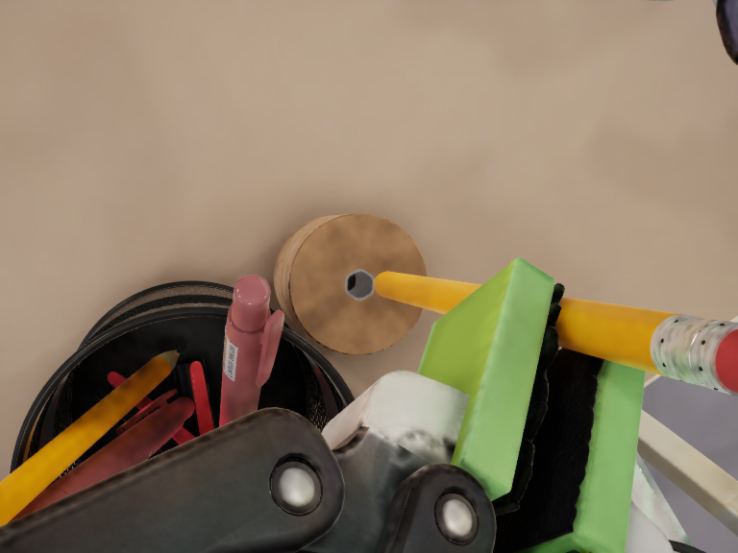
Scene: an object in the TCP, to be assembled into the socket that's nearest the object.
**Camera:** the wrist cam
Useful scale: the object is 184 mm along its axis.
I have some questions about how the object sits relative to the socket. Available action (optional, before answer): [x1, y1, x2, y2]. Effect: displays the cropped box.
[320, 220, 420, 320]
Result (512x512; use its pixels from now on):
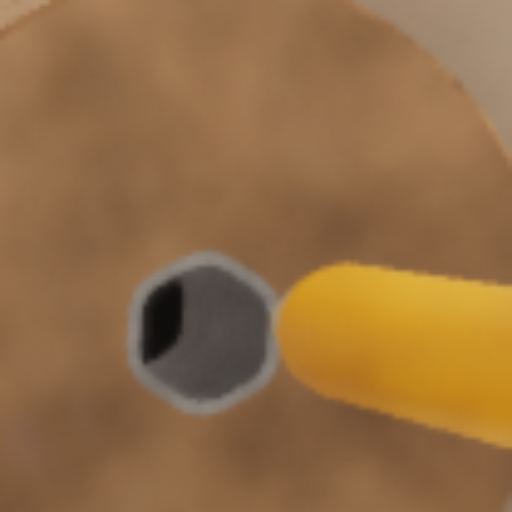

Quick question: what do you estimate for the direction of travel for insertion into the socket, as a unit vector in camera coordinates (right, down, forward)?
[-0.21, -0.05, 0.98]

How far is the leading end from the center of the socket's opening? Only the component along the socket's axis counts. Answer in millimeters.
Unclear when looking along the axis: probably 0 to 8 mm. A side view would settle it.

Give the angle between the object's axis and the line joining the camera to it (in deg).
12.2°

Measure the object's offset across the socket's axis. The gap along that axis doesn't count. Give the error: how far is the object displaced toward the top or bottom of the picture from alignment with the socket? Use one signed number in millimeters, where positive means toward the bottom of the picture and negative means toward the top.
-1.1 mm

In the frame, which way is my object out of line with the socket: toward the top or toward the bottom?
top

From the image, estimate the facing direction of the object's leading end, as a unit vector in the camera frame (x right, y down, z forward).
[-0.20, -0.04, 0.98]

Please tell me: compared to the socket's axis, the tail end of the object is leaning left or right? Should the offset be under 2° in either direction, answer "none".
none

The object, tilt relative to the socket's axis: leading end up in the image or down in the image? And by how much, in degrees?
down, 1.0°

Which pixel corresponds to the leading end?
(273, 316)

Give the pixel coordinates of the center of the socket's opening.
(204, 333)

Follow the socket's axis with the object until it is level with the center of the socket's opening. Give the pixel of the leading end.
(265, 314)

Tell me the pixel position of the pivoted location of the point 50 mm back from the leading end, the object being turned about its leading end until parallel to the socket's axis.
(502, 379)

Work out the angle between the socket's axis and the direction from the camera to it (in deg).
12.3°

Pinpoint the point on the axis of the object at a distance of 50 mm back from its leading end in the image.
(489, 362)
